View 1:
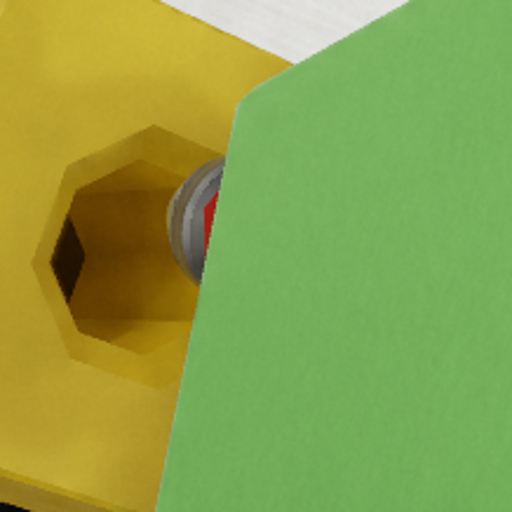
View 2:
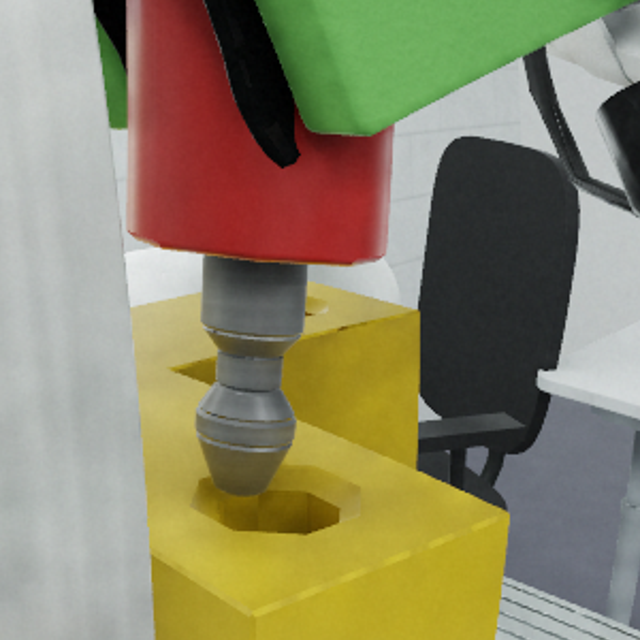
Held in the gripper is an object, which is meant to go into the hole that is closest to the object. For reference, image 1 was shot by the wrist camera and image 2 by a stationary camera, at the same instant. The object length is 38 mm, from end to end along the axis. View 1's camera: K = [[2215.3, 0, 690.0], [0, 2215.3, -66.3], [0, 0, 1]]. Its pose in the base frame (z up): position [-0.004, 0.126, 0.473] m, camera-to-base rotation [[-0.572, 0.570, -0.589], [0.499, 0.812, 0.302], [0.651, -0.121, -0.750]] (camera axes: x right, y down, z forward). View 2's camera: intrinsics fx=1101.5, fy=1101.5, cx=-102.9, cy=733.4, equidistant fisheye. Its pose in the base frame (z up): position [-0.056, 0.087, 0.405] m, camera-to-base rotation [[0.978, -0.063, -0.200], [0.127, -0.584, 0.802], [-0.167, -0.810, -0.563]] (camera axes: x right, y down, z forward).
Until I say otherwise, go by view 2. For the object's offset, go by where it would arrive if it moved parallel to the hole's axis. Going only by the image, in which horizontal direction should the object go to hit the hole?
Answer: Rightward
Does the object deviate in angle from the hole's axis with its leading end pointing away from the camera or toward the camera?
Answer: Toward
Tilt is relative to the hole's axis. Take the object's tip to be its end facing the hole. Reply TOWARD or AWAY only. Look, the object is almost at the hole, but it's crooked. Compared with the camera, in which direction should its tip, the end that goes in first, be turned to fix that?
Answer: AWAY
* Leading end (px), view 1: [199, 214]
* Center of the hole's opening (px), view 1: [156, 256]
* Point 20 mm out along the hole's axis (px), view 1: [377, 250]
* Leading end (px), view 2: [239, 489]
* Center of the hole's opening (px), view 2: [277, 496]
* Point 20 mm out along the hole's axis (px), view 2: [265, 216]
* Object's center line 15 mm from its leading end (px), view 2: [254, 278]
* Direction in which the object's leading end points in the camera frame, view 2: [0.03, 0.85, 0.52]
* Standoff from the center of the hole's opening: 1 mm
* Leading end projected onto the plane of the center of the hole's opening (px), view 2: [240, 500]
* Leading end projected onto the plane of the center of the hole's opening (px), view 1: [191, 215]
